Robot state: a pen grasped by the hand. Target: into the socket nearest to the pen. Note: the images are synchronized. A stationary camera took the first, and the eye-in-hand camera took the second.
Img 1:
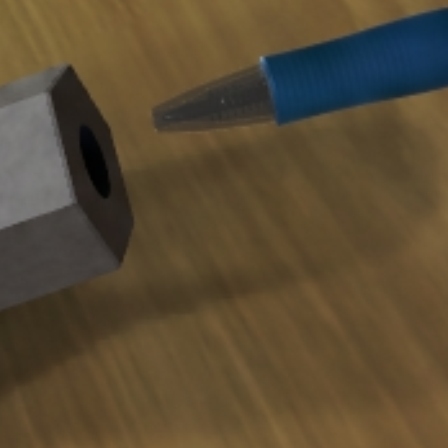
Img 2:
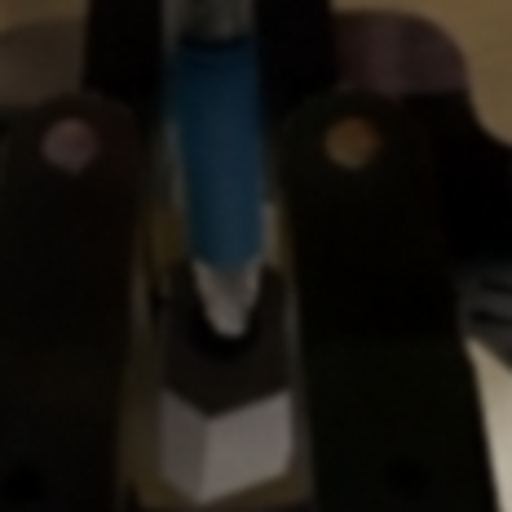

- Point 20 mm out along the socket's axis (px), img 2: (230, 265)
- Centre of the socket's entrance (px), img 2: (223, 327)
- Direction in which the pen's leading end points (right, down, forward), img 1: [-0.96, 0.22, -0.19]
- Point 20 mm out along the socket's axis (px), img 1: (224, 115)
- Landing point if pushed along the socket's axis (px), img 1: (81, 146)
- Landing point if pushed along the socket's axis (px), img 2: (226, 356)
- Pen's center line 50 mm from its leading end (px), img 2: (220, 47)
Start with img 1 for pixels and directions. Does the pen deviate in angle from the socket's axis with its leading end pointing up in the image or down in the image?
Up
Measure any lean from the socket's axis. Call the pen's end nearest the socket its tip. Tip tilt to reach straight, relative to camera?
14° away from the camera.
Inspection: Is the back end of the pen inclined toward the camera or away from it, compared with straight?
The back end is inclined 14° away from the camera.
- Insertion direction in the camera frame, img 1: [-0.94, 0.34, 0.05]
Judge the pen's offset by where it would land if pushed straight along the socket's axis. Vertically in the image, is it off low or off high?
High
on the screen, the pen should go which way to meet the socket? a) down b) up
a
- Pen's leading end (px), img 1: (152, 120)
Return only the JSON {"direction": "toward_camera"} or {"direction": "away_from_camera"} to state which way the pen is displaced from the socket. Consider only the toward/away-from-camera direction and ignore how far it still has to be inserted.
{"direction": "toward_camera"}
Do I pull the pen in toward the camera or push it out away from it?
Push it out away from the camera, 4 mm.
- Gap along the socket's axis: 1.1 cm
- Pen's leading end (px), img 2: (229, 325)
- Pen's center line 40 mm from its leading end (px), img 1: (418, 55)
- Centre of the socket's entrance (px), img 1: (94, 161)
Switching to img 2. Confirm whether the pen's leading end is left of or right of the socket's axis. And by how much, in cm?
Right, 0.1 cm
